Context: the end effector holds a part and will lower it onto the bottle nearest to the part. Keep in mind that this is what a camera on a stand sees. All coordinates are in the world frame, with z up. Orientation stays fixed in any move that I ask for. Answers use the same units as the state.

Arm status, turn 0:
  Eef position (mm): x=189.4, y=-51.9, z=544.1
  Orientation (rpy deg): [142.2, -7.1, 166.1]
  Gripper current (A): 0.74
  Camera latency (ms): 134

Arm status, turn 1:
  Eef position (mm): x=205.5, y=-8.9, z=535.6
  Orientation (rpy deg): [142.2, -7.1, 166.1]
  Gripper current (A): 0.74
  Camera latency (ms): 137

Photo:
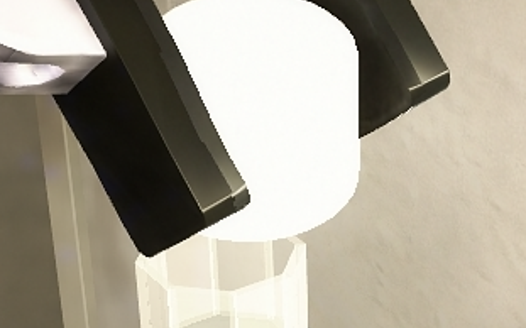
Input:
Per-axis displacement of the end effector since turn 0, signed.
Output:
x=16.1, y=43.0, z=-8.5
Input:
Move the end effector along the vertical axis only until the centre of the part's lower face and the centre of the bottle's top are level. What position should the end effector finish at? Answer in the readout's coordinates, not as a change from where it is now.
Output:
x=205.5, y=-8.9, z=522.8
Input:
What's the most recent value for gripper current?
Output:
0.74 A
